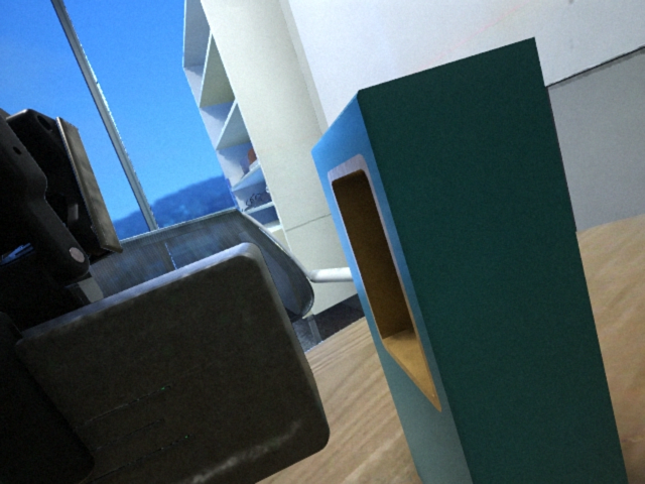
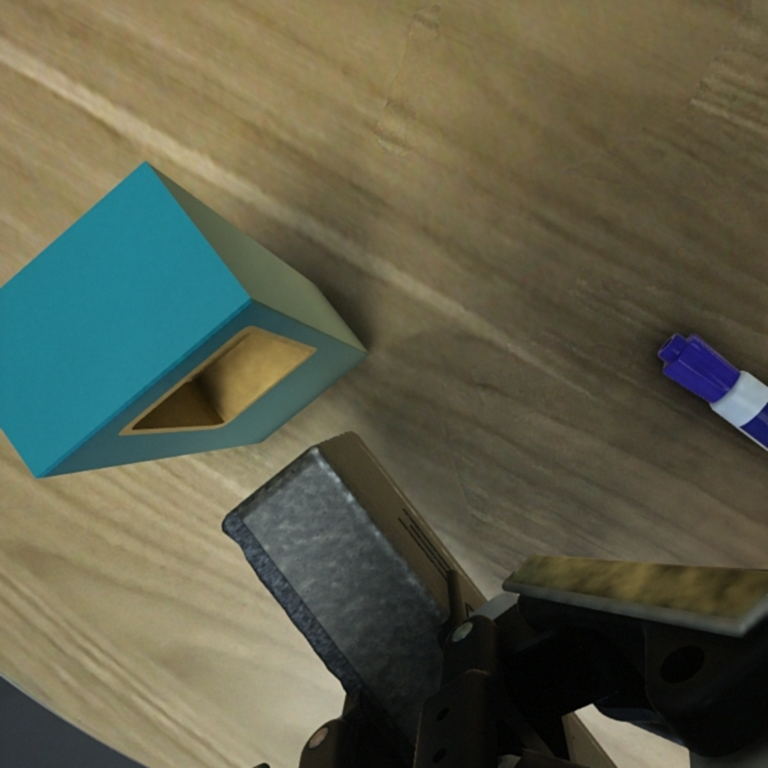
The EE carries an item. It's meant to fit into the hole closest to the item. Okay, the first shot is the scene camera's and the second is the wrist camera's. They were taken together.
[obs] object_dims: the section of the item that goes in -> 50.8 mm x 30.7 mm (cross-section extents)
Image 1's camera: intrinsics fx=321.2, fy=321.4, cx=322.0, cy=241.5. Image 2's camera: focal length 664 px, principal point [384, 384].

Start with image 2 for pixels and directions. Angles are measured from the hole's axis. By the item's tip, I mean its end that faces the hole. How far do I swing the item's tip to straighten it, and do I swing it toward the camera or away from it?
2.2°, away from the camera

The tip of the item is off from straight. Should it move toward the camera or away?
away

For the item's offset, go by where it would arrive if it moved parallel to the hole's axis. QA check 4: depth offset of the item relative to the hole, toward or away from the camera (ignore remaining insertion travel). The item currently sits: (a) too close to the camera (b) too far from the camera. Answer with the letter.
b
